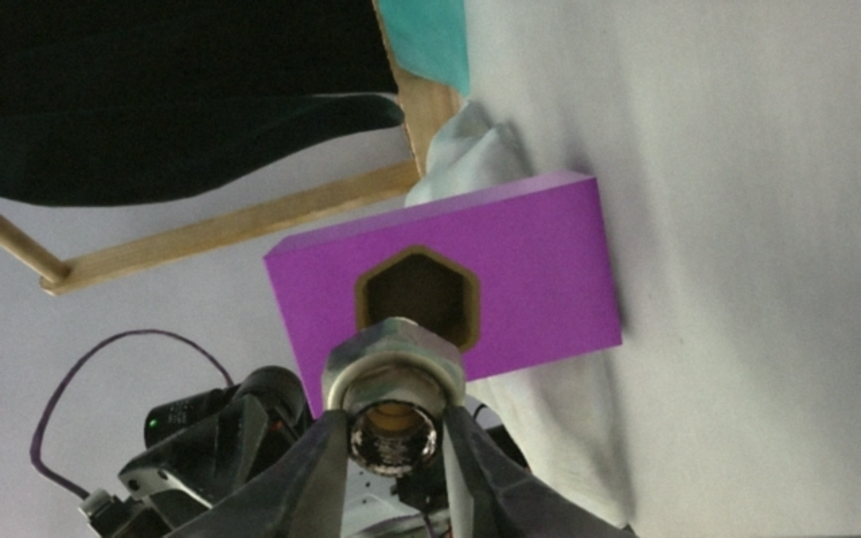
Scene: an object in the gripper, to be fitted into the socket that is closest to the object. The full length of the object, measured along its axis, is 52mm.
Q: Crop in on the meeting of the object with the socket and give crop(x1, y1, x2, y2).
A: crop(230, 220, 490, 480)
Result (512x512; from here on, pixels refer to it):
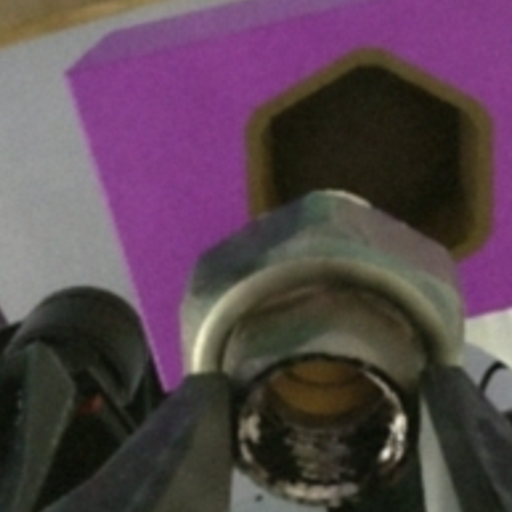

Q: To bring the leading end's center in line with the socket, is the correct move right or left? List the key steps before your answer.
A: Leading end at x=329, y=238, socket at x=370, y=180
Gap along the axis ≈ 27.2 mm
Pushed straight in, it lands at x=329, y=188
Its miss has a component of 41.8 px left
Scale that way ≈ 5.07 px/mm
Offset = 41.8 / 5.07 = 8.2 mm
Answer: Right

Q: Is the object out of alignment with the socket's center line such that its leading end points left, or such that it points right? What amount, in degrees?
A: Right, 1°

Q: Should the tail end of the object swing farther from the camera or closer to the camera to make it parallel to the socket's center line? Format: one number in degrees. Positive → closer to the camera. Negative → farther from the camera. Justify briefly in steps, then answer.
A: If it were straight, the object would be seen about 21° from end-on
It's seen about 29° from end-on
Its tail end leans 29 - 21 = 8° farther from the camera, so its leading end points closer to the camera
Answer: 8

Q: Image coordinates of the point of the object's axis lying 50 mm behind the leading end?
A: x=322, y=423

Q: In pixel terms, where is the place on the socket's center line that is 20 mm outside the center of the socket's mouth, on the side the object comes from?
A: x=374, y=215

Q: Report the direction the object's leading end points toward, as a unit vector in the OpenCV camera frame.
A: [-0.04, -0.36, 0.93]

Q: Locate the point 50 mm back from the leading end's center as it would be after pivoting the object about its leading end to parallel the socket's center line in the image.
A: x=328, y=379
